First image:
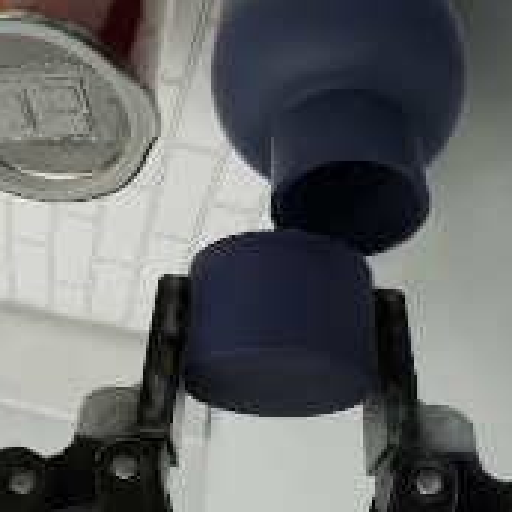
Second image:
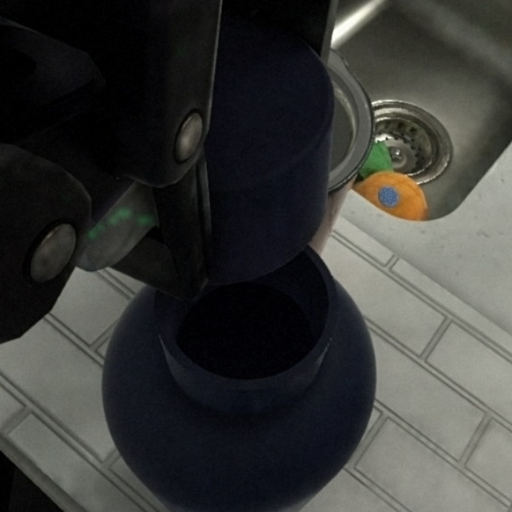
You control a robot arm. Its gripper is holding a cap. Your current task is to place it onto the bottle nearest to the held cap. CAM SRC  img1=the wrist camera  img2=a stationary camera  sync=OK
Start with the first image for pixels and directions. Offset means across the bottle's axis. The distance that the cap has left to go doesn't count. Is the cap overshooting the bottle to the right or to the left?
left
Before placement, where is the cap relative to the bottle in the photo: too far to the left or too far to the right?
It's too far to the left.
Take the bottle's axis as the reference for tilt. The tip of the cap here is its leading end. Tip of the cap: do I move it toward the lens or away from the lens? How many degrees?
Away from the lens, 5.8°
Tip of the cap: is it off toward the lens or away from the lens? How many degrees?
Toward the lens, 5.8°
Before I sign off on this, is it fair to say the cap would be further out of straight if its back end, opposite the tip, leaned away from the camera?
Yes
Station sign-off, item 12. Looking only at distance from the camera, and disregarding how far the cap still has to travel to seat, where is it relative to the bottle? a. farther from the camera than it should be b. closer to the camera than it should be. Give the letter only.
a
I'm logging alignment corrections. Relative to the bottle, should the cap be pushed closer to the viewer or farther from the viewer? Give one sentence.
It should be pushed closer to the viewer.
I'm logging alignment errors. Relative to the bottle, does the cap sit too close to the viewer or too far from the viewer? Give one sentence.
It sits too far from the viewer.
